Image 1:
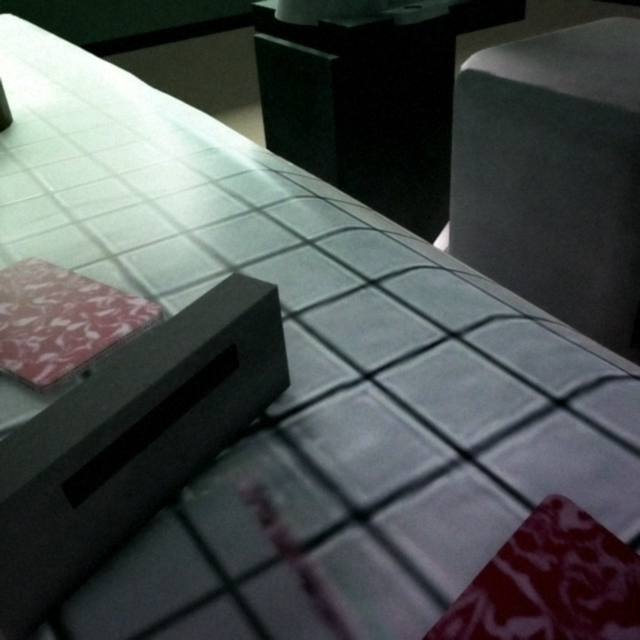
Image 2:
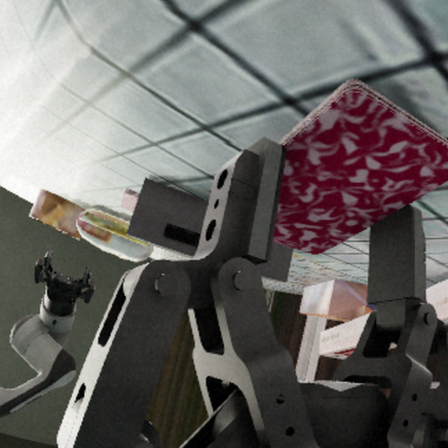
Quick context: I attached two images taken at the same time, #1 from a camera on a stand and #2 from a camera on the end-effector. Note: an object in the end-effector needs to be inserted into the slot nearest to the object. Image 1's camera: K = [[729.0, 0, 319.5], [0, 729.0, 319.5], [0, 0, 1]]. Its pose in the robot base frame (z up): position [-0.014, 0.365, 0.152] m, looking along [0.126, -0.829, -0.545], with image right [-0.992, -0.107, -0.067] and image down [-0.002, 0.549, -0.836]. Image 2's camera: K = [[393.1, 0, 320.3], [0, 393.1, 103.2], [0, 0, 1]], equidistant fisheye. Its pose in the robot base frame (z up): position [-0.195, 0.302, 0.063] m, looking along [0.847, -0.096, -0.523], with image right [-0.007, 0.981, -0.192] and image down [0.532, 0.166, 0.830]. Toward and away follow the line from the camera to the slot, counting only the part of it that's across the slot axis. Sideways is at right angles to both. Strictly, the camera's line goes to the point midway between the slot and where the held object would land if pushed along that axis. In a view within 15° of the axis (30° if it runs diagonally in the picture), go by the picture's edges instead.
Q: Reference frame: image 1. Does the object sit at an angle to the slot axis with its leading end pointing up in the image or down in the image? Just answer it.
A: up
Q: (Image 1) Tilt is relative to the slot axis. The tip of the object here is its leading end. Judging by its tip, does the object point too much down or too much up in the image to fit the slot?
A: up
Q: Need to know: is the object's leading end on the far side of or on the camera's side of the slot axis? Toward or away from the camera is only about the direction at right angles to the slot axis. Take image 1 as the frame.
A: camera's side
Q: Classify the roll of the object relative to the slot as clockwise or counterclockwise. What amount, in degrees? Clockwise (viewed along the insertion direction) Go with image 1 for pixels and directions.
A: counterclockwise, 1 degree
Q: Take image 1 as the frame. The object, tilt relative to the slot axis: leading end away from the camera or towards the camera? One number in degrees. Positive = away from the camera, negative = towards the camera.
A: -10
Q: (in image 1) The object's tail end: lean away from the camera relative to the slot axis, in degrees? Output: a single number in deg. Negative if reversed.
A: 10
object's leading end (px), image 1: (475, 577)
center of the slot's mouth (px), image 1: (161, 418)
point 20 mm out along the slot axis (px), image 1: (219, 445)
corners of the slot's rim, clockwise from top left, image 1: (60, 485), (235, 341), (239, 366), (71, 512)
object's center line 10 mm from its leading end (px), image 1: (517, 615)
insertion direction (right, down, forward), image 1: [-0.83, -0.26, 0.50]
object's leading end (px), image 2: (263, 234)
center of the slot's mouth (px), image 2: (211, 244)
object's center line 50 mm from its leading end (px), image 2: (339, 183)
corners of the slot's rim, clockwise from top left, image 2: (166, 222), (257, 251), (255, 264), (162, 235)
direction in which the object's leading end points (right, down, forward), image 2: [-0.63, 0.57, 0.53]
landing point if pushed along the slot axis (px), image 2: (216, 247)
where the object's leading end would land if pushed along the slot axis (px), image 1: (151, 425)
